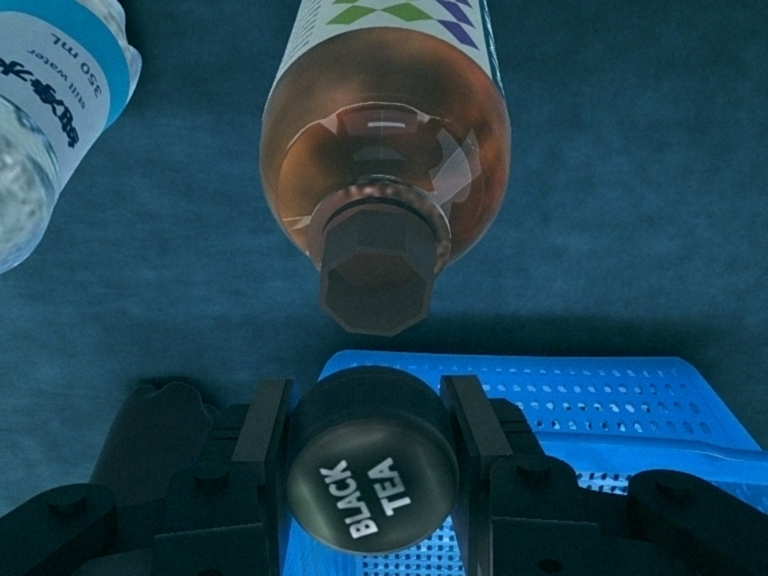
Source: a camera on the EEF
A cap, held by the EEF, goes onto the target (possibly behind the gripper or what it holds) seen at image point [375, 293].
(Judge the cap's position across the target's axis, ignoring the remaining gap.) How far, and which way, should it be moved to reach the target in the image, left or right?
1 mm left
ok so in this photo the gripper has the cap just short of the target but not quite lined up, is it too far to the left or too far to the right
too far to the right
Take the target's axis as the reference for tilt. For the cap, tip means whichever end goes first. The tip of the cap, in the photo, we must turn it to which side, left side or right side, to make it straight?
right
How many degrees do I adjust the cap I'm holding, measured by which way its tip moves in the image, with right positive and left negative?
3°
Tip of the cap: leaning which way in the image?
Left
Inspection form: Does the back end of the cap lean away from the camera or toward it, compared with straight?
The back end leans 16° toward the camera.
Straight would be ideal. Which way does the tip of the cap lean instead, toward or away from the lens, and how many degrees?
Away from the lens, 16°
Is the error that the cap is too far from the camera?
Yes
